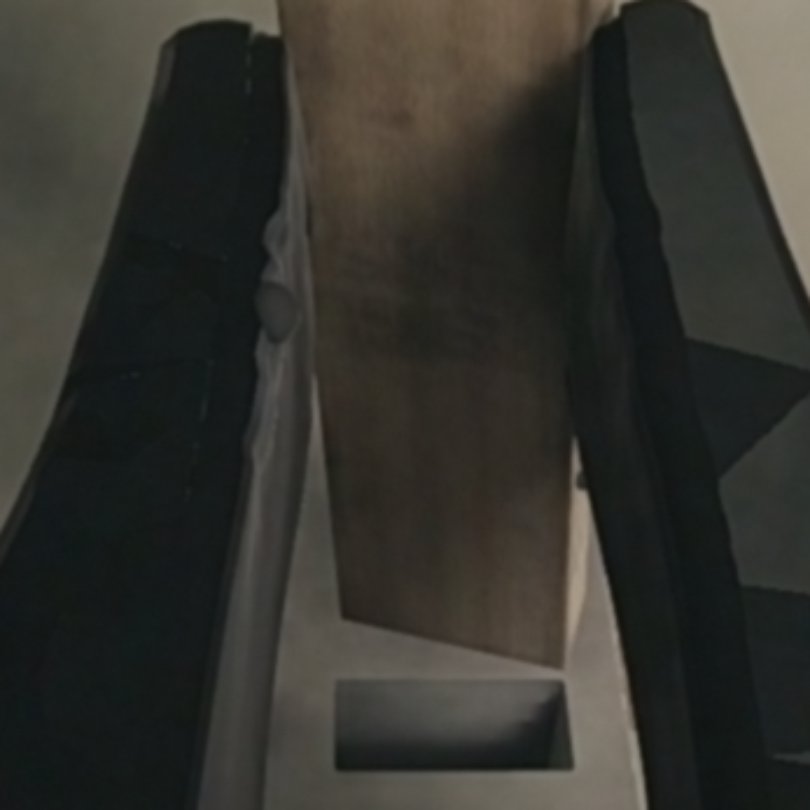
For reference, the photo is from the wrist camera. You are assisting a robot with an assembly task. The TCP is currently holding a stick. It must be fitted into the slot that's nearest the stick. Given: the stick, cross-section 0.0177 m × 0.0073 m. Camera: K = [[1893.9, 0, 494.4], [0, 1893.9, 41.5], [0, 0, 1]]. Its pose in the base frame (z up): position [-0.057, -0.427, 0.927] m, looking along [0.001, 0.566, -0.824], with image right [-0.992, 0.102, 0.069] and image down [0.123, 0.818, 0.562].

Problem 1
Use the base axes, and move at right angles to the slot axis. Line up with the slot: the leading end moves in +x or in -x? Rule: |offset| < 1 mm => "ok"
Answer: ok
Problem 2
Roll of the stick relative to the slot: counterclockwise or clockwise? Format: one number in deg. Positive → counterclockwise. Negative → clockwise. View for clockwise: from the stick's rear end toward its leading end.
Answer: -18
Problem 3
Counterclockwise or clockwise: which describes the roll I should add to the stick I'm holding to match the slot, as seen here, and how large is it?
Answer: Counterclockwise, 18°.
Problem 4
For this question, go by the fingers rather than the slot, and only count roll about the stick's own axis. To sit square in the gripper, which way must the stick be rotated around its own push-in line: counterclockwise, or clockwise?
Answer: It must be rotated counterclockwise, by 16 degrees.
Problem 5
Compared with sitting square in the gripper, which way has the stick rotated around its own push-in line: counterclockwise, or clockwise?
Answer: It has rotated clockwise, by 16 degrees.
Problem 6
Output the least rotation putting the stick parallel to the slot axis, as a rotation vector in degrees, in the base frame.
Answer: [7, -1, -6]
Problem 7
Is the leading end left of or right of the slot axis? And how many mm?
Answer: 0.4 mm left
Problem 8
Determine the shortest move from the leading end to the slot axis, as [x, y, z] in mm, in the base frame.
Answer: [-0.4, 0.1, 0.1]
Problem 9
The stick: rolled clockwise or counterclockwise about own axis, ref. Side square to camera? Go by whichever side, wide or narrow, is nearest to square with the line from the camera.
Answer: Clockwise
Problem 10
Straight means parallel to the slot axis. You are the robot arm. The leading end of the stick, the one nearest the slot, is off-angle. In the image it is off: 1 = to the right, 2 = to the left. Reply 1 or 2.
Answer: 1
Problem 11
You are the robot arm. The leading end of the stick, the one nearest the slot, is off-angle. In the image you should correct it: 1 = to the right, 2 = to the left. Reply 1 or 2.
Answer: 2
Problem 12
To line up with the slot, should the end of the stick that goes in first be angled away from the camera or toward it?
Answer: toward
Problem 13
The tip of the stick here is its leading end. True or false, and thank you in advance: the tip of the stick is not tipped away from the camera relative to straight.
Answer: False
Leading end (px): (463, 606)
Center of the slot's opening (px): (452, 724)
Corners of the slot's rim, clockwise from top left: (334, 678), (564, 679), (575, 771), (334, 771)
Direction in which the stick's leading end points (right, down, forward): [0.00, 0.75, 0.66]
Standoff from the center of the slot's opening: 14.3 mm
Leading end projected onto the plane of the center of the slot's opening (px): (447, 723)
